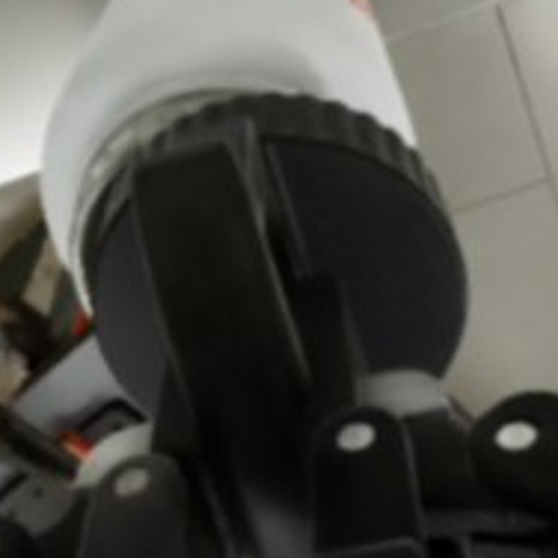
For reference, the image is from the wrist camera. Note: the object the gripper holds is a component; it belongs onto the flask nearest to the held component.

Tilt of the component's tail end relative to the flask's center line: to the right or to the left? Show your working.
Leading end at (276, 250)
50 mm back along its center line: (270, 413)
If it were straight, that would be at (279, 414)
The difference has a component of 9.2 px to the left
At about 6.55 px/mm, that's 9.2 / 6.55 = 1.4 mm
Its tail end leans asin(1.4 / 50) = 2° that way, so its leading end points to the right
Answer: left
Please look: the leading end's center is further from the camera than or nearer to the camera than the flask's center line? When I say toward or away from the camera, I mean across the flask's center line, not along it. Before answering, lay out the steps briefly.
Leading end at (276, 250), flask at (222, 264)
Gap along the axis ≈ 2.0 mm
Pushed straight on, it lands at (276, 245)
Its miss has a component of 21.2 px nearer to the camera
Scale that way ≈ 4.31 px/mm
Offset = 21.2 / 4.31 = 4.9 mm
Answer: nearer
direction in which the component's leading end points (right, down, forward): [0.05, -0.38, 0.92]
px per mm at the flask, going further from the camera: 4.3
